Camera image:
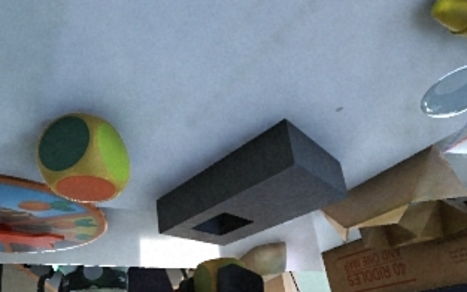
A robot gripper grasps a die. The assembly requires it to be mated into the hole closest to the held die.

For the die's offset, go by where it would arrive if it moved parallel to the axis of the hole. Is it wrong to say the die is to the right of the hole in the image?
Yes

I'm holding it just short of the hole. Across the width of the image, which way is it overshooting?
To the left.
